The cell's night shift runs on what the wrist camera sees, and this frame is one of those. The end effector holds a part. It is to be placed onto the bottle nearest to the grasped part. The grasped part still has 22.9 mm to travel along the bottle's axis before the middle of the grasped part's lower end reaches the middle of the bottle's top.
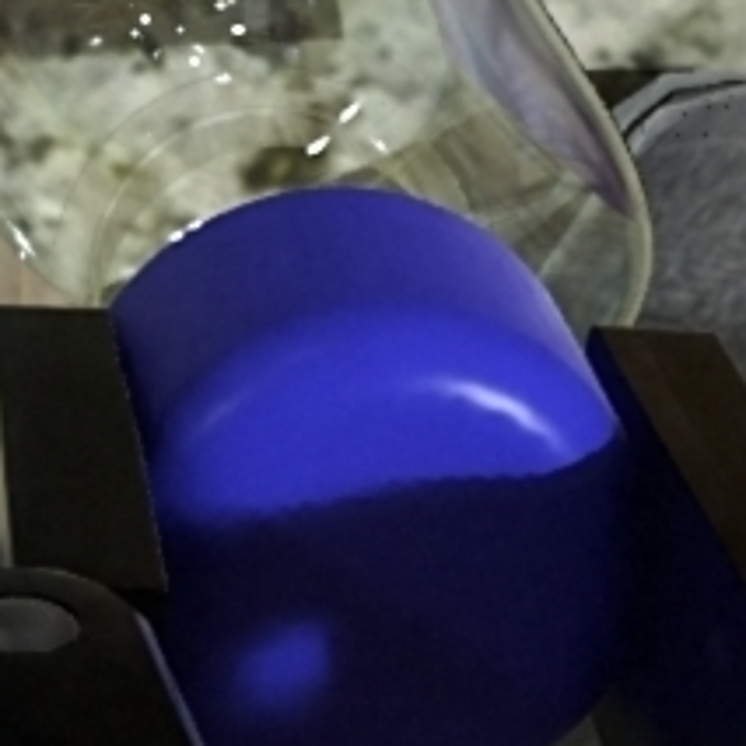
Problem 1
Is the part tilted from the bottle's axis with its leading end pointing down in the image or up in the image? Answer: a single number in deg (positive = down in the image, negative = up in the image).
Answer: -11
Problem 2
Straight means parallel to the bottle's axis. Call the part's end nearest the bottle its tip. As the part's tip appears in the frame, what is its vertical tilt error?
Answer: Tip tilted up
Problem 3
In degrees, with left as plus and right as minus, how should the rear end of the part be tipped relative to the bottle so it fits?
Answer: +4°
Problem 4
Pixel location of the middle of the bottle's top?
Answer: (284, 331)
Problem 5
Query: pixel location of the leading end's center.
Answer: (325, 428)
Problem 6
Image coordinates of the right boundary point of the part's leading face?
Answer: (582, 421)
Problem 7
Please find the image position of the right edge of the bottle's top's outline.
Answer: (473, 331)
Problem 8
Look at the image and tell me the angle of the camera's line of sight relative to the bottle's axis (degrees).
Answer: 14°
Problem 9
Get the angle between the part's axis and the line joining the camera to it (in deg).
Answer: 28°
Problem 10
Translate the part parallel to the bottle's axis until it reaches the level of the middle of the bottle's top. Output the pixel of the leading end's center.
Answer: (290, 336)
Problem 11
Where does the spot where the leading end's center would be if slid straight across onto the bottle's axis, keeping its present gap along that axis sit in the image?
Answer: (318, 422)
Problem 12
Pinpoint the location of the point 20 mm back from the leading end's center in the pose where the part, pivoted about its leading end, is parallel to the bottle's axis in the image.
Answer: (363, 531)
